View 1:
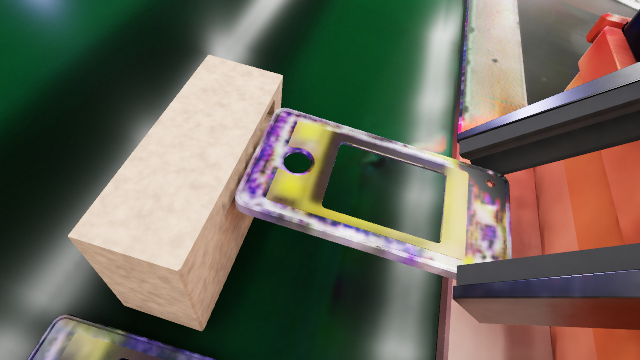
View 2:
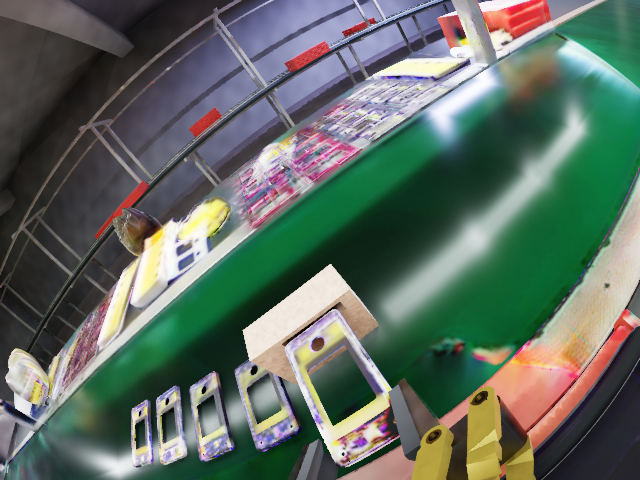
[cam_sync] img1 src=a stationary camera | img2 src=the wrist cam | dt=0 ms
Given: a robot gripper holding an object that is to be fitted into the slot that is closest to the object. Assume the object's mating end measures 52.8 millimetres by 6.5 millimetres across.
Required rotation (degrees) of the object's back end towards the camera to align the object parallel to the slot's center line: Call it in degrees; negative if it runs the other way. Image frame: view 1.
2
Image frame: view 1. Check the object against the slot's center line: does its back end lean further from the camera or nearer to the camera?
Further
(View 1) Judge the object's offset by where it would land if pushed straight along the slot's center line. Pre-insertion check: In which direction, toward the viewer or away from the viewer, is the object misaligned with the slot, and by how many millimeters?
Toward the viewer, 4 mm
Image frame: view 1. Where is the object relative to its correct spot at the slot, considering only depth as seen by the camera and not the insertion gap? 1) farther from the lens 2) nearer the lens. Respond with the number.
2
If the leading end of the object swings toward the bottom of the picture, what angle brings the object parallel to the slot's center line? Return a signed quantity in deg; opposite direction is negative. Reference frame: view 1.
1
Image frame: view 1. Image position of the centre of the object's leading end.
x=256, y=152
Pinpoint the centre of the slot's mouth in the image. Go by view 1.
x=251, y=153
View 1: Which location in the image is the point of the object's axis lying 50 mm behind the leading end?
x=375, y=189
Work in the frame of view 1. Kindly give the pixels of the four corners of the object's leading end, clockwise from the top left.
x=276, y=106, x=275, y=116, x=232, y=207, x=232, y=198
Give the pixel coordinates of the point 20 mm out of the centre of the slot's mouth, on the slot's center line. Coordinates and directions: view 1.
x=297, y=166
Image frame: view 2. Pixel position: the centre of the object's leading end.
x=310, y=328
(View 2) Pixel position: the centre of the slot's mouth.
x=313, y=326
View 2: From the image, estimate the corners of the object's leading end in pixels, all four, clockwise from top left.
x=284, y=345, x=333, y=307, x=338, y=311, x=289, y=348
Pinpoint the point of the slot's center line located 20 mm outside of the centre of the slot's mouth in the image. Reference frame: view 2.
x=323, y=345
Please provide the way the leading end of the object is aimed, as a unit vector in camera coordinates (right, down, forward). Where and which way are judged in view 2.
[-0.37, -0.48, 0.80]
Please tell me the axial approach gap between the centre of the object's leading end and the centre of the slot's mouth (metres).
0.003 m
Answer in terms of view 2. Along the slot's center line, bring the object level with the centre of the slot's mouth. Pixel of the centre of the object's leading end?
x=309, y=326
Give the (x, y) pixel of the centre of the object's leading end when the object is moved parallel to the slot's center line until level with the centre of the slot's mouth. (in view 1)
x=249, y=150
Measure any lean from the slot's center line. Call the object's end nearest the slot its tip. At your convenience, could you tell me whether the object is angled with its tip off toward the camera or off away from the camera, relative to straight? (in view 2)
Toward
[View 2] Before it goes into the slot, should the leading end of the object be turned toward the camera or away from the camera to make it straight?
away
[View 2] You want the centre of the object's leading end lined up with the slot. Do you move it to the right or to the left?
Right
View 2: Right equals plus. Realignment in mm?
3 mm
